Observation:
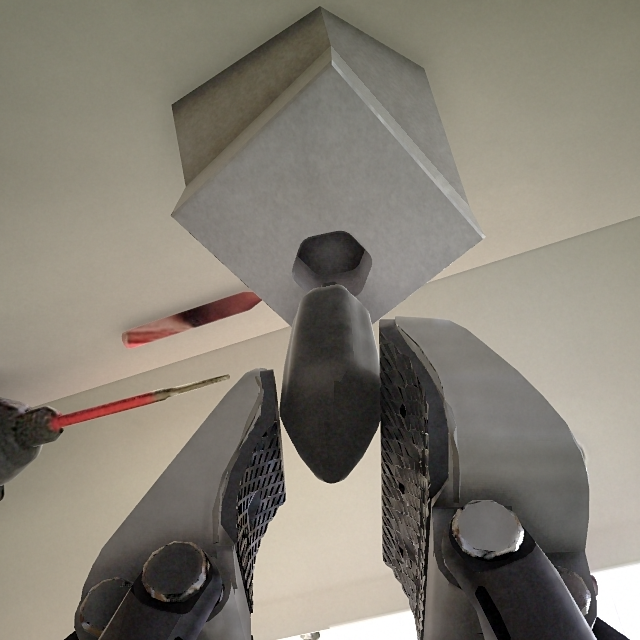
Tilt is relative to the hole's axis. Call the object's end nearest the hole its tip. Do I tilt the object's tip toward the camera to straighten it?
No.
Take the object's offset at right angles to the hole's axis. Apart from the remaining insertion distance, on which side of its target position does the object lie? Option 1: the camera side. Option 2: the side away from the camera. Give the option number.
2
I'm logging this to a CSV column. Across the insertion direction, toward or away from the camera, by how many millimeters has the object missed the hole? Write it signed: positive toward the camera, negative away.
-3.0
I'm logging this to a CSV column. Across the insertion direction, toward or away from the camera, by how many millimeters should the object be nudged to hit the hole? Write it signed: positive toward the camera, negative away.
3.0
